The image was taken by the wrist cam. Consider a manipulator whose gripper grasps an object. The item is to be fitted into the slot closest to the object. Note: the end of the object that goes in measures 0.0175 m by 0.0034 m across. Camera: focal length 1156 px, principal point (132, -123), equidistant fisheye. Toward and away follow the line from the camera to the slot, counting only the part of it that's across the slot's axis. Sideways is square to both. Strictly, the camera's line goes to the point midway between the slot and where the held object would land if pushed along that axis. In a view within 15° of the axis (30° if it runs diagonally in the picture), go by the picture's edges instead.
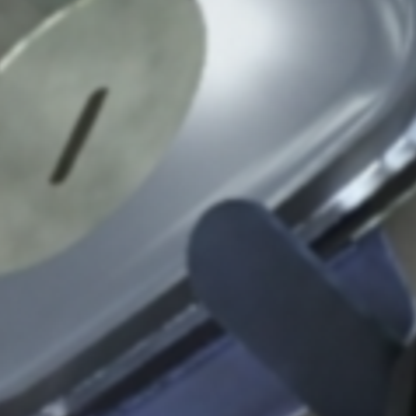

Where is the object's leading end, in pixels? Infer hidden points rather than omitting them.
(199, 223)
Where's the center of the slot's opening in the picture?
(78, 137)
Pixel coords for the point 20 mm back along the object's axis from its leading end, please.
(296, 314)
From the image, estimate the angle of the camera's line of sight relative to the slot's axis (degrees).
60.7
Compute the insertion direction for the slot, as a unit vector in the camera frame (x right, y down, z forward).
[-0.67, -0.46, 0.58]
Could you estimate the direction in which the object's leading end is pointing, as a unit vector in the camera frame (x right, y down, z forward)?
[-0.61, -0.45, 0.65]
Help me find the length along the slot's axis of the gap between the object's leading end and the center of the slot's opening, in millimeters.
25.2
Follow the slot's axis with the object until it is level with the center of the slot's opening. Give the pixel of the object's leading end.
(81, 121)
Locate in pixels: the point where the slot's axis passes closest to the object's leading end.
(194, 239)
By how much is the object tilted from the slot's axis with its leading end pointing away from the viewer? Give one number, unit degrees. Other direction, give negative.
5.1
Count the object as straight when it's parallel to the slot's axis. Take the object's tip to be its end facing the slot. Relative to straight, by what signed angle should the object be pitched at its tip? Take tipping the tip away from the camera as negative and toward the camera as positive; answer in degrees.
+5.1°
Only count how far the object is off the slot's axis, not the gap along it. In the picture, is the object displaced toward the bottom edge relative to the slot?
No
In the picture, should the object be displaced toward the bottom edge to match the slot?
Yes
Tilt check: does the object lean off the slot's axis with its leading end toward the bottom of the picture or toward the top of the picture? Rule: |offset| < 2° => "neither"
up
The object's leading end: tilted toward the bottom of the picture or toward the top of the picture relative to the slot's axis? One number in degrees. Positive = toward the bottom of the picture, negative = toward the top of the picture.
-3.0
